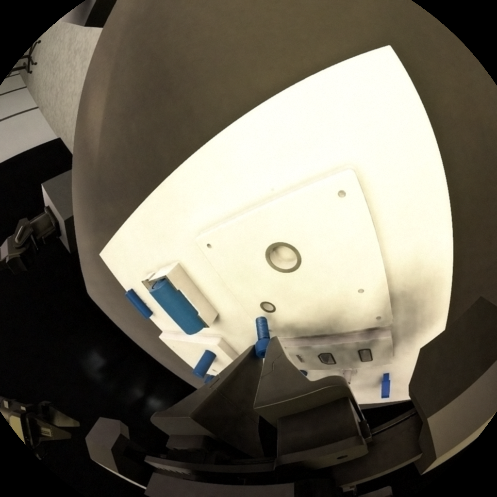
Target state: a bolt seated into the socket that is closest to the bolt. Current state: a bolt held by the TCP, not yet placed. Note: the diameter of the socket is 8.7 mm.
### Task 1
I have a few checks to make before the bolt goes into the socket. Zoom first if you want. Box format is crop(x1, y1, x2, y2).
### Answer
crop(220, 290, 320, 390)
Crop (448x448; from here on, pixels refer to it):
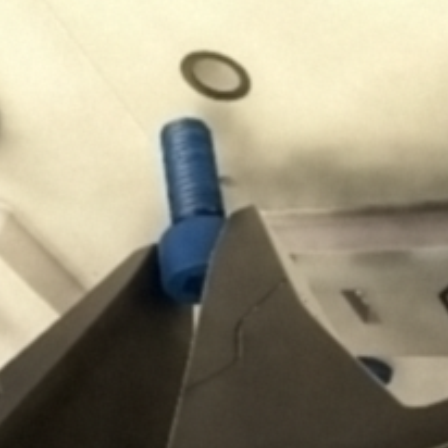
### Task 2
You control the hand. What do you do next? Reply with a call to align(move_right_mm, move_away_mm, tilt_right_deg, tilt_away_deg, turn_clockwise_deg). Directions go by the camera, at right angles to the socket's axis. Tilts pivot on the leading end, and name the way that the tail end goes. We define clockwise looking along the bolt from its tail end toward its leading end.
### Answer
align(0.7, 0.3, -25, 10, 0)
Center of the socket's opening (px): (215, 76)
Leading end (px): (185, 133)
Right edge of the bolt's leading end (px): (209, 135)
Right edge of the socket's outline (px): (239, 86)
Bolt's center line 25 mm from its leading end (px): (205, 265)
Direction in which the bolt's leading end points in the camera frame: [-0.07, -0.51, 0.86]
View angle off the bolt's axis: 52 degrees
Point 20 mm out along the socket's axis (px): (173, 169)
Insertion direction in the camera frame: [0.38, -0.53, 0.76]
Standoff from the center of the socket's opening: 0.0132 m
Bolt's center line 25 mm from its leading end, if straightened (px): (125, 261)
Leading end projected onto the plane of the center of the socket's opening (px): (211, 74)
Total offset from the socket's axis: 0.0008 m
